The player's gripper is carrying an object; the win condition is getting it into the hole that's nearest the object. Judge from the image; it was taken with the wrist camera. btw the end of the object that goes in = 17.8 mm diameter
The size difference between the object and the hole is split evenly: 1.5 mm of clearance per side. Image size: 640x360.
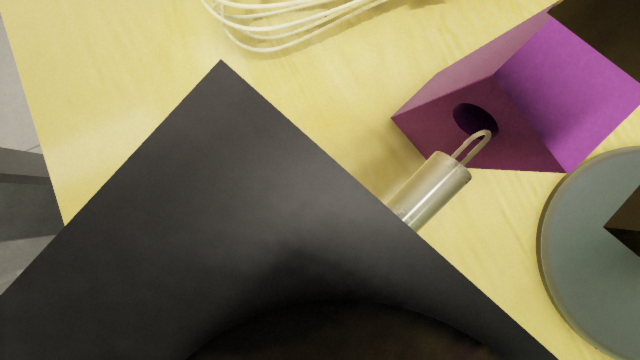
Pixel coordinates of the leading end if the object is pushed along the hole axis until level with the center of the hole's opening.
x=489, y=127
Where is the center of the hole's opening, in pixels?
x=474, y=122
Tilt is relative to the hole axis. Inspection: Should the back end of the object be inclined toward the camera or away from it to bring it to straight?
The back end should be inclined 10° toward the camera.
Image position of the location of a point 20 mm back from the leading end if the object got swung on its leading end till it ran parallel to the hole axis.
x=452, y=164
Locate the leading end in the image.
x=487, y=130
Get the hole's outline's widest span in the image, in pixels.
51
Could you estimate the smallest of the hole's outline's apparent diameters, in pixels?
29
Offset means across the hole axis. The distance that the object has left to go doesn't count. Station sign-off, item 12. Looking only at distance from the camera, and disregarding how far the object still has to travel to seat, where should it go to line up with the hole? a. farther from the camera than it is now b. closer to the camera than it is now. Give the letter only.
a
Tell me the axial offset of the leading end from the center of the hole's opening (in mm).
1.6
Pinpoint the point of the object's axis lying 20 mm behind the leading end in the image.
x=451, y=167
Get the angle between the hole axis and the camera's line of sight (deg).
58
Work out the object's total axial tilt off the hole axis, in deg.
11
